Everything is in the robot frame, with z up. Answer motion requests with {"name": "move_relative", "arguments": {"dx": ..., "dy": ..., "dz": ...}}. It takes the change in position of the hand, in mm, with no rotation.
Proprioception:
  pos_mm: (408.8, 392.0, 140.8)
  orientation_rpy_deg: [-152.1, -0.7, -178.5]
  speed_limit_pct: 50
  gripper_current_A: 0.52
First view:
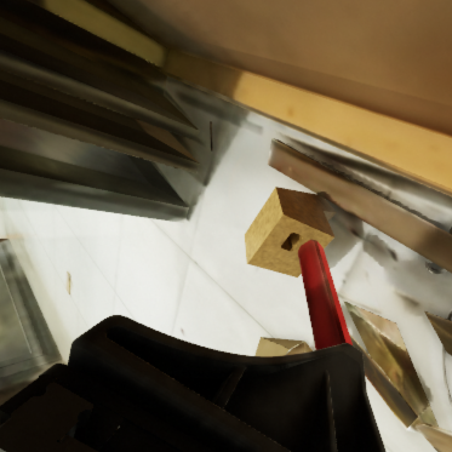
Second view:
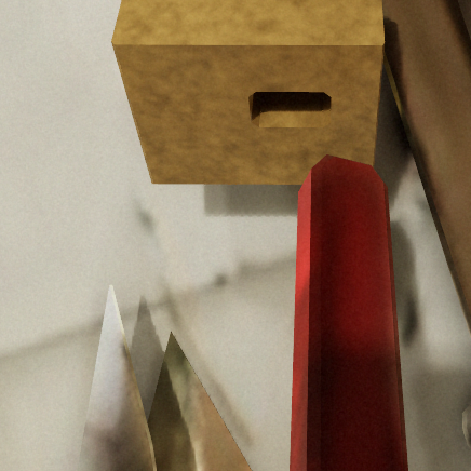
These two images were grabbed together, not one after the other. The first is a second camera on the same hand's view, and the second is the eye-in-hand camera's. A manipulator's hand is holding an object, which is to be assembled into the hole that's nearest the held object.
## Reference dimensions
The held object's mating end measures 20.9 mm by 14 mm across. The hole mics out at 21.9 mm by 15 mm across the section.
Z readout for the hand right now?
140.8
